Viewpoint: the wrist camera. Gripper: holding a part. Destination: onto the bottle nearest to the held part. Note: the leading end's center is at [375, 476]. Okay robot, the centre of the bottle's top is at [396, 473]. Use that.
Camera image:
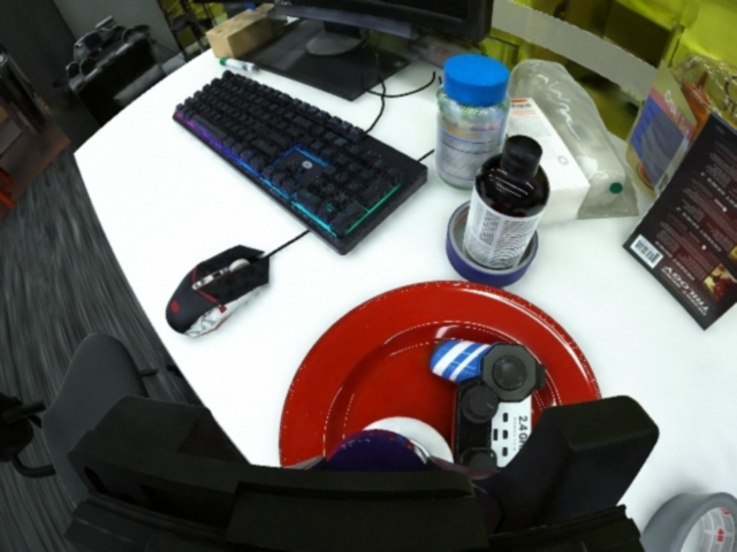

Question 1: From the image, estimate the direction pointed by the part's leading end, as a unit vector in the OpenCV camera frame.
[0.02, 0.18, 0.98]

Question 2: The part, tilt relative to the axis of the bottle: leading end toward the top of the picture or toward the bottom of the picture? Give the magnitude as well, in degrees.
Can't tell exactly from this view: somewhere between 49.0° up and 12.0° up. I'd look again from closer, or from another side.

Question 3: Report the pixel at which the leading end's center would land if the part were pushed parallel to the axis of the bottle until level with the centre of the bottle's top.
[377, 474]

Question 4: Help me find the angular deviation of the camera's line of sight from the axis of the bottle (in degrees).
4.6°

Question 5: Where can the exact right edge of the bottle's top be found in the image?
[436, 471]

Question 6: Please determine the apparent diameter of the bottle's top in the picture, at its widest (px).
80 px

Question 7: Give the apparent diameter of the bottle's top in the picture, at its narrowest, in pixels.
75 px

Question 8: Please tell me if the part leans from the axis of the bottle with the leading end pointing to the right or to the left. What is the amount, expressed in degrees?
Unclear from this view: somewhere between 10.0° left and 26.0° right. I'd look again from closer, or from another side.

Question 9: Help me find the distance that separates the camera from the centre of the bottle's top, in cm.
18.4 cm

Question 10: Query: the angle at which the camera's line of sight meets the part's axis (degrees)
22.1°

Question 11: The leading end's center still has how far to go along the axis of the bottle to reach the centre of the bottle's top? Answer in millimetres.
Hard to tell from nearly end-on: about 3 to 22 mm. A look from the side would settle it.

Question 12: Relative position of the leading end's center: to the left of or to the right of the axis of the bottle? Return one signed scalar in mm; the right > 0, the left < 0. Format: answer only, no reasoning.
-9.3

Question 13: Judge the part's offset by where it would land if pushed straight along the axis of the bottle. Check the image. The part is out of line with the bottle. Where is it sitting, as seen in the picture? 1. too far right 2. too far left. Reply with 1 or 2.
2

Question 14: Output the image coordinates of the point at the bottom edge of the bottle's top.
[396, 510]

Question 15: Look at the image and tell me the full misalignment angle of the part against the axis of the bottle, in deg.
18.3°
